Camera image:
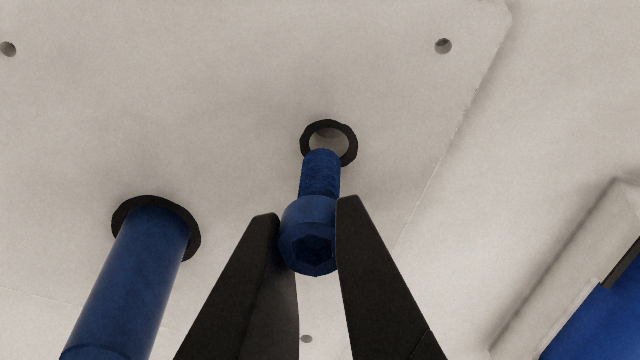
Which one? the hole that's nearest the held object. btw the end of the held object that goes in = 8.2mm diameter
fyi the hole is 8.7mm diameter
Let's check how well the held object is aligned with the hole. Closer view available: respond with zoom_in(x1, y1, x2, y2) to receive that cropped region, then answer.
zoom_in(190, 120, 390, 320)
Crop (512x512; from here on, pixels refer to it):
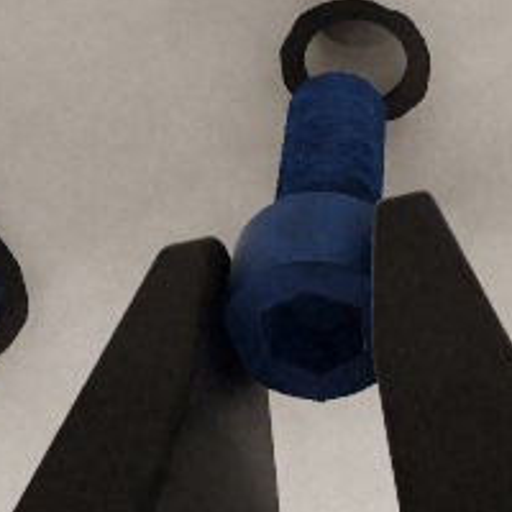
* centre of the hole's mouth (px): [355, 64]
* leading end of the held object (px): [336, 110]
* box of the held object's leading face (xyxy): [288, 68, 386, 151]
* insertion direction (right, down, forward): [0.05, -0.57, 0.82]
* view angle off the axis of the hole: 32°
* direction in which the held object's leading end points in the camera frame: [0.06, -0.56, 0.82]
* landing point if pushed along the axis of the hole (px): [339, 80]
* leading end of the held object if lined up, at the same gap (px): [353, 94]
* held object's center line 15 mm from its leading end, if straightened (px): [328, 219]
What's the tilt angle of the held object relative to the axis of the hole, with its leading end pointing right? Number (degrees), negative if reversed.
1
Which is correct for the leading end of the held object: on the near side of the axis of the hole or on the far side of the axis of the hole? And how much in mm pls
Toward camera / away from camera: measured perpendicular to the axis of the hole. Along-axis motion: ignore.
1.7 mm to the far side
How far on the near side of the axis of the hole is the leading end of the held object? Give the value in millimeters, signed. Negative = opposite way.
-1.7
